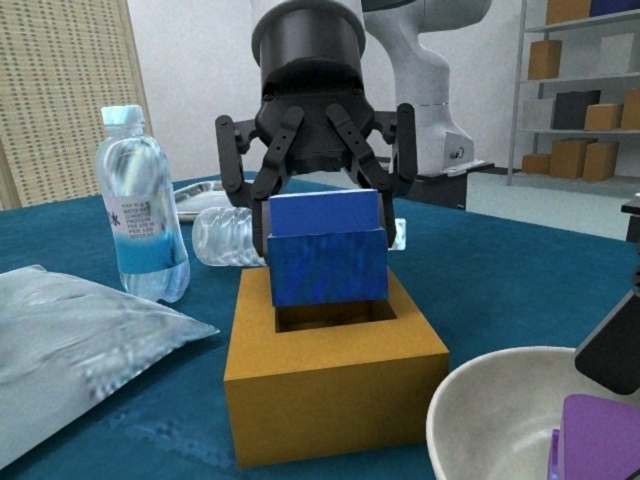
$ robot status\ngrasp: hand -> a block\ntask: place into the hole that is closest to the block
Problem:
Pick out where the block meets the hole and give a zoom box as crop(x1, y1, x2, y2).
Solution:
crop(230, 130, 480, 380)
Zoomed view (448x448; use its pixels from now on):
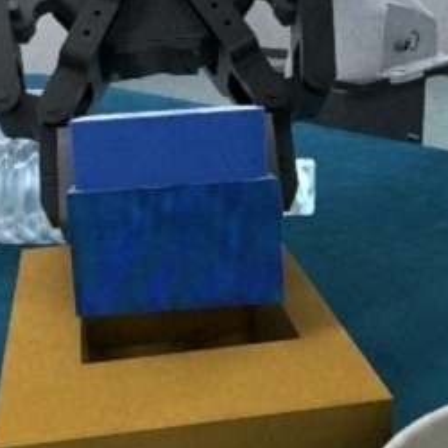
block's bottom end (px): (176, 282)
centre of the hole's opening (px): (177, 301)
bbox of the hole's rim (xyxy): [79, 252, 301, 364]
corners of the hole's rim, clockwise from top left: (79, 271), (250, 252), (301, 338), (81, 364)
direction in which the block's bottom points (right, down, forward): [0.07, 0.99, 0.14]
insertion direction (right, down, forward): [0.07, 0.94, 0.32]
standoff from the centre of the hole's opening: 6.4 mm
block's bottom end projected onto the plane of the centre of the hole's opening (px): (177, 299)
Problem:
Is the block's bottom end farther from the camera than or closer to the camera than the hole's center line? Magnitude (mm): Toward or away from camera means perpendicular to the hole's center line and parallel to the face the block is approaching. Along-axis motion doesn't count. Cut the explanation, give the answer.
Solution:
1.0 mm farther
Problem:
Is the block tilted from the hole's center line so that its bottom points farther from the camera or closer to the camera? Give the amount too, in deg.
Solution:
11 degrees closer
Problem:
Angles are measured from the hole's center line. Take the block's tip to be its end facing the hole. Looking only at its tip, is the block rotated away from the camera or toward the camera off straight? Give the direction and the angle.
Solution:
Toward the camera, 11°
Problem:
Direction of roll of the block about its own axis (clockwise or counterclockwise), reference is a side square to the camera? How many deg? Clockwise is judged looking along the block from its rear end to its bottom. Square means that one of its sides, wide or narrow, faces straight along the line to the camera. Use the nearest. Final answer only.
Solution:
1 degree counterclockwise
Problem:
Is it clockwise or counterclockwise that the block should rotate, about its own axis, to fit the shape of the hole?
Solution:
counterclockwise
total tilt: 11 degrees
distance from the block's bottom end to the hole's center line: 1.0 mm
